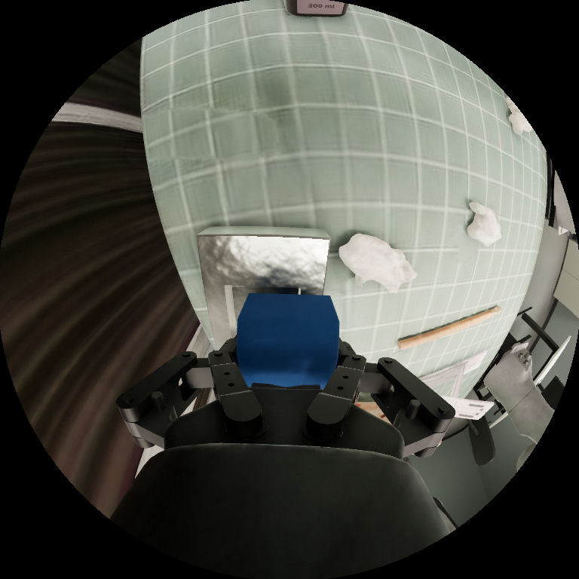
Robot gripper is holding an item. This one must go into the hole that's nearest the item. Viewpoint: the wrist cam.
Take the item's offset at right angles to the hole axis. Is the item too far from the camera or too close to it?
Too close to the camera, by 6.6 mm.
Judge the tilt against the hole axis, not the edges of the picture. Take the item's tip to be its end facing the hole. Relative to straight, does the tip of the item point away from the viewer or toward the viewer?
away
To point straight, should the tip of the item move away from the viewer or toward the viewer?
toward
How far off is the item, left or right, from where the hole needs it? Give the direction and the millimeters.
23.6 mm right
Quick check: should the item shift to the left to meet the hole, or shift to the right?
It should shift to the left.
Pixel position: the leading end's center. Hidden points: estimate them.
(288, 328)
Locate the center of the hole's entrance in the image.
(262, 317)
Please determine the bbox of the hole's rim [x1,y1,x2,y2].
[224, 285, 300, 344]
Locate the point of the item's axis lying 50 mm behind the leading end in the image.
(286, 373)
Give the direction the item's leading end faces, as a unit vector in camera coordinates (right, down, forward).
[0.02, -0.42, 0.91]
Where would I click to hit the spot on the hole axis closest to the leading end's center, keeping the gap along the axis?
(260, 331)
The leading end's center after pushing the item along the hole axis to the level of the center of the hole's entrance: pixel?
(288, 314)
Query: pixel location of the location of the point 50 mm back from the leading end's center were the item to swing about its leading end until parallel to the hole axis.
(288, 377)
